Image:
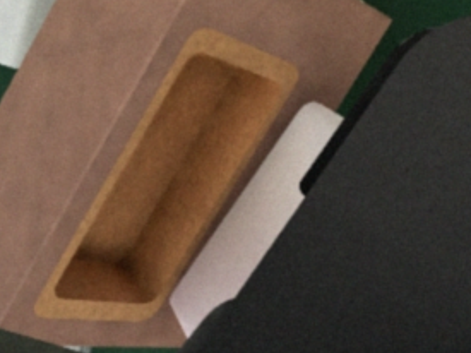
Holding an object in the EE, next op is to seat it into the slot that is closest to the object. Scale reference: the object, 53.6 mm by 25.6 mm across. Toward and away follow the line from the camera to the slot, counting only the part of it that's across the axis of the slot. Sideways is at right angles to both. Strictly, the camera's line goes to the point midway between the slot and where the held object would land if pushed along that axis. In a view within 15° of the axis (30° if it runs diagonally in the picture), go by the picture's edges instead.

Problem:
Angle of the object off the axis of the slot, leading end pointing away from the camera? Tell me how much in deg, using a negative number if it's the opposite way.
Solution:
15

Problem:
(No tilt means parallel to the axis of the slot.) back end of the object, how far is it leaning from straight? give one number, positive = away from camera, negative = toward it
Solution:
-15°

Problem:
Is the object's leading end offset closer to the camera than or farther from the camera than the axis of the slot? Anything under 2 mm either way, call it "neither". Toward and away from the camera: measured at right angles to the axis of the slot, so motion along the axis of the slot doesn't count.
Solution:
Farther

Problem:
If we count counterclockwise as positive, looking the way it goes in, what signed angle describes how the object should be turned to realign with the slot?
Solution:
4°

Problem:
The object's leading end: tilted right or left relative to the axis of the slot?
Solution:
Right

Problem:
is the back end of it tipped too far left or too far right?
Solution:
left

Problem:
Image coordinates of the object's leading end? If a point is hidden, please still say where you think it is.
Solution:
[279, 222]

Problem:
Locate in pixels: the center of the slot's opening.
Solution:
[171, 188]

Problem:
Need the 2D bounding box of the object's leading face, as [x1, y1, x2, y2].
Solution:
[163, 96, 390, 334]

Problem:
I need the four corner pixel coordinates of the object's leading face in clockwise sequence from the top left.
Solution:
[307, 96], [390, 144], [254, 334], [163, 304]

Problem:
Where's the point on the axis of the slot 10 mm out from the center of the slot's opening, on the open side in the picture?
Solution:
[199, 217]

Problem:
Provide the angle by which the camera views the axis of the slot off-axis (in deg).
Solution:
49

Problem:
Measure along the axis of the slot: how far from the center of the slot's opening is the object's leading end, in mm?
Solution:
5 mm

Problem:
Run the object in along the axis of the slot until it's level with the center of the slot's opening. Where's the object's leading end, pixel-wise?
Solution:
[265, 209]
